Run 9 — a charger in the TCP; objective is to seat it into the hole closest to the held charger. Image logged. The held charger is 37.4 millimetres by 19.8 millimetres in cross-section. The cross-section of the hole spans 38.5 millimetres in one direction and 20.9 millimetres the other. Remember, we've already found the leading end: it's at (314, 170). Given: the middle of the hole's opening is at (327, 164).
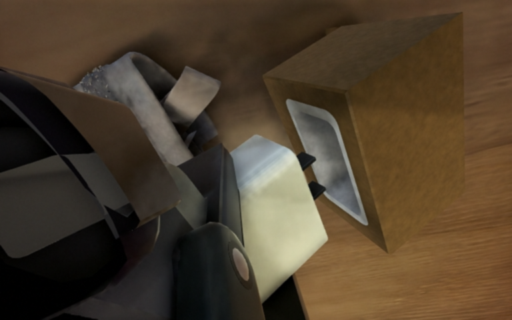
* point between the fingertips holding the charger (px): (229, 219)
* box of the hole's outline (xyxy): [290, 107, 363, 219]
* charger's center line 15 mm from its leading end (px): (279, 200)
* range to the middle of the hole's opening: 8.9 cm
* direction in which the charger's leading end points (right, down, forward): [0.76, -0.58, 0.28]
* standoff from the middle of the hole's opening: 5.5 mm
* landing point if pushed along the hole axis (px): (328, 161)
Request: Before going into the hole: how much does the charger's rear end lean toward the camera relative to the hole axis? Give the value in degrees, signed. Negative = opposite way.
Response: +6
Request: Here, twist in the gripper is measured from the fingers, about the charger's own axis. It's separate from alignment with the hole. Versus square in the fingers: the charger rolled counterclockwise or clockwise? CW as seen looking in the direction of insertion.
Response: clockwise
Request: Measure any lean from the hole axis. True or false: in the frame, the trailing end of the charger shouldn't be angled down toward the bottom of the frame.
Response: True
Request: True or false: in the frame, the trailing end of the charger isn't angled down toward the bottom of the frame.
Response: False
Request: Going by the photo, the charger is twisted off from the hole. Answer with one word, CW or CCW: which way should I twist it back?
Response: CCW
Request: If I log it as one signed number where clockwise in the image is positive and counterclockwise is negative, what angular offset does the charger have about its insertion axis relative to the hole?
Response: 2°
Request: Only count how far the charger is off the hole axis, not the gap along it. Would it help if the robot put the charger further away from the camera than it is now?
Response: Yes
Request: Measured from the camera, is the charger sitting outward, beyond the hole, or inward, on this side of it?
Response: Inward
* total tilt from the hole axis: 7°
